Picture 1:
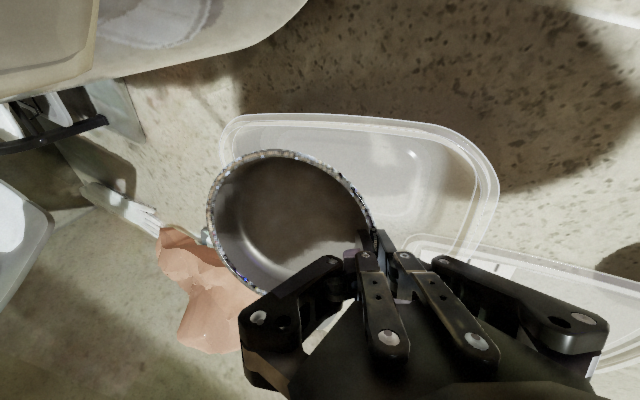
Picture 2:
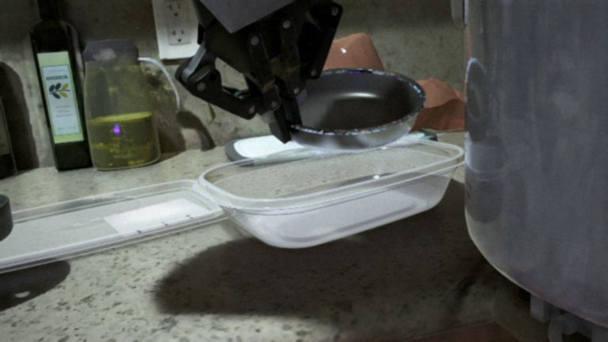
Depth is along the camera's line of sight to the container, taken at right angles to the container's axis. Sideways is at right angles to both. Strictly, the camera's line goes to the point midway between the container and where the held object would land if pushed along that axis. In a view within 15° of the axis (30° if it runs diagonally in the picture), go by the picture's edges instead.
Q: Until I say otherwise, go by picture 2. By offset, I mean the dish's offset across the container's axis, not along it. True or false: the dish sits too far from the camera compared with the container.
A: True

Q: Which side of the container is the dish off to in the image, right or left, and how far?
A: Right, 13.6 mm

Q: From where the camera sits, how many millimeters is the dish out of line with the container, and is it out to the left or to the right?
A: 13.6 mm, to the right

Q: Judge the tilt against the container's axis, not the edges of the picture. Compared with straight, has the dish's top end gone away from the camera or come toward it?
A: Toward
